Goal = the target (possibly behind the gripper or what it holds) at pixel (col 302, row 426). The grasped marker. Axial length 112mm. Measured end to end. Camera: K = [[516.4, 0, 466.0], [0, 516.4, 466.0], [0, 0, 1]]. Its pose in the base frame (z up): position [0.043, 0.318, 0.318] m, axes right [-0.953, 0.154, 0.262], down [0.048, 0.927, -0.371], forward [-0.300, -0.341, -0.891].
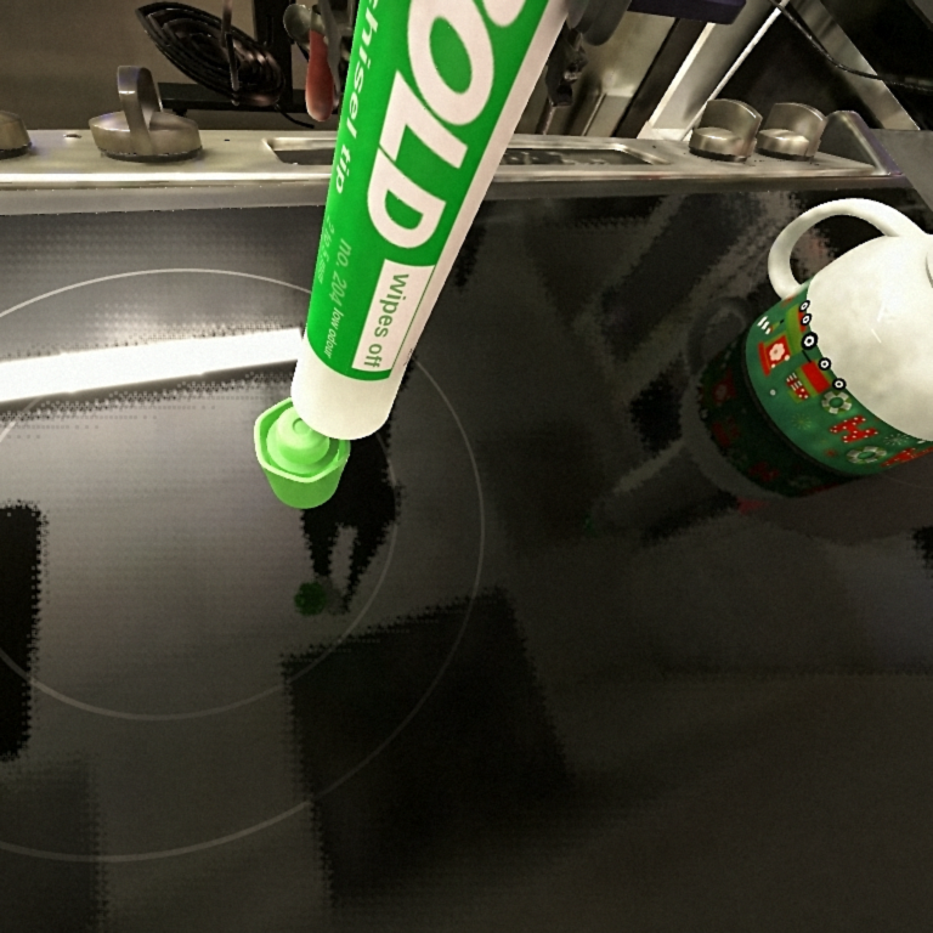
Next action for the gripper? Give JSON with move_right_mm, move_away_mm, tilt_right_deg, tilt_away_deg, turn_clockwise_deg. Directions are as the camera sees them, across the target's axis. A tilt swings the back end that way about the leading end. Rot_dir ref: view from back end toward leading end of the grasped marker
{"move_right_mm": -7.2, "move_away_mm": -5.3, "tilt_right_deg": -6, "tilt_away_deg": -3, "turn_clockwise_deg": 0}
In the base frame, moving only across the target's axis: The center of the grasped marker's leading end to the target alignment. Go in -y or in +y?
+y
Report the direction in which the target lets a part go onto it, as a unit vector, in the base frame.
[0.00, 0.00, -1.00]
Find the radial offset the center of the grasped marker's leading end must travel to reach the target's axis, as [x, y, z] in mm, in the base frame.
[7.6, 4.7, 0.0]
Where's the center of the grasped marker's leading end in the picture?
(342, 396)
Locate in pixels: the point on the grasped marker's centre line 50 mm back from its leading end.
(414, 163)
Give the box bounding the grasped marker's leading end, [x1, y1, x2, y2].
[291, 356, 390, 440]
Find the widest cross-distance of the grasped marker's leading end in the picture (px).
101 px
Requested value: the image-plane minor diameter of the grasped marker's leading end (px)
81 px
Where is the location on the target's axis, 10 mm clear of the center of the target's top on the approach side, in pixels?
(301, 401)
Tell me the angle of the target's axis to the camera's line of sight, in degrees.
26°
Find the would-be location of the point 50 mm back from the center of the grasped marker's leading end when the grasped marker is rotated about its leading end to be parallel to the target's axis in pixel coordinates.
(364, 169)
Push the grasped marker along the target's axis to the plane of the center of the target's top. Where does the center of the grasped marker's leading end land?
(341, 403)
